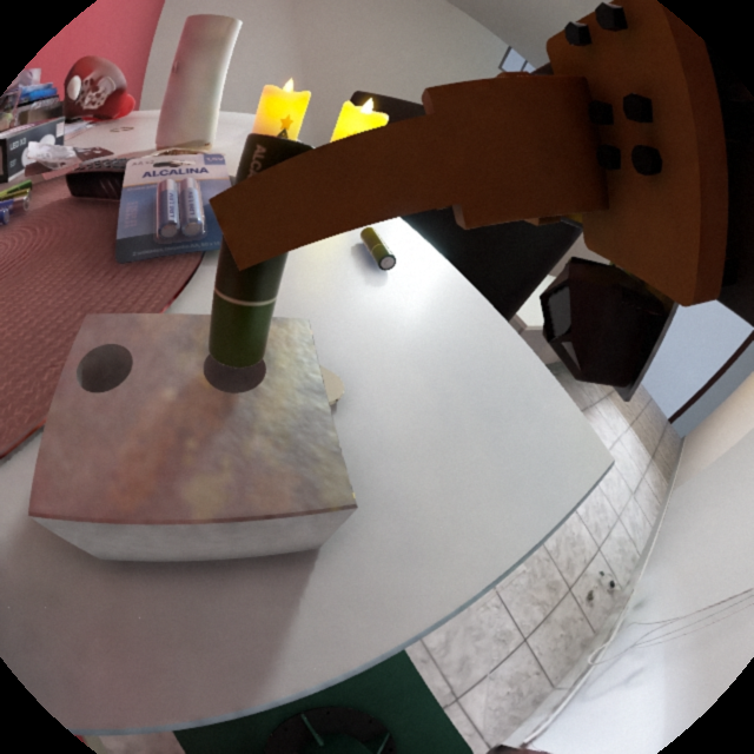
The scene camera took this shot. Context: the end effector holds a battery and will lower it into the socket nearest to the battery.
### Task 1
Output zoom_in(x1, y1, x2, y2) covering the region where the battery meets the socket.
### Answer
zoom_in(90, 240, 310, 460)
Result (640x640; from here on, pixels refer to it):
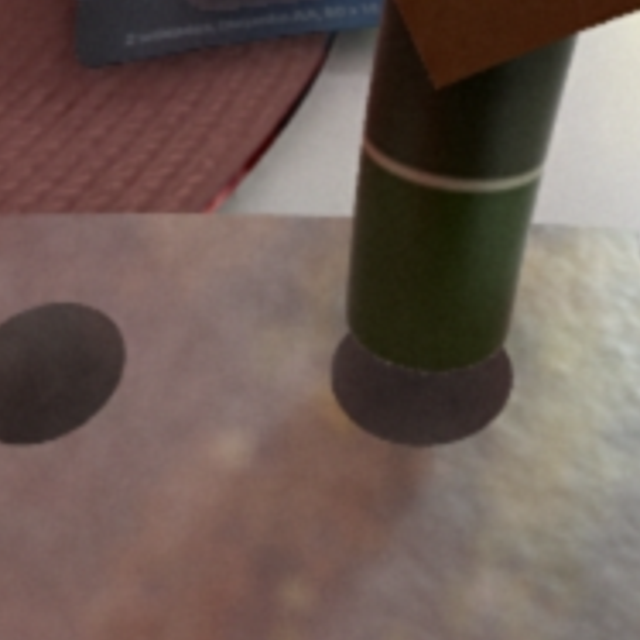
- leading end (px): [425, 336]
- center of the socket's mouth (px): [421, 371]
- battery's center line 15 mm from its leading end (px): [449, 177]
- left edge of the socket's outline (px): [330, 368]
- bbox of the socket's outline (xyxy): [330, 305, 512, 446]
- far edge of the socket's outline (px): [425, 305]
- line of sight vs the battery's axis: 53°
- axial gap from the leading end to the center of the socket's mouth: 3.7 mm
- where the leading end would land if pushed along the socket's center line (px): [423, 365]
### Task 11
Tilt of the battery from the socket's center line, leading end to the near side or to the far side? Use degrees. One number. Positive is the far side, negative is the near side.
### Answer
-9
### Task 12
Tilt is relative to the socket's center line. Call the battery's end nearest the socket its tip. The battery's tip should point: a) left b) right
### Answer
b
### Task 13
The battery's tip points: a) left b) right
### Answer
a
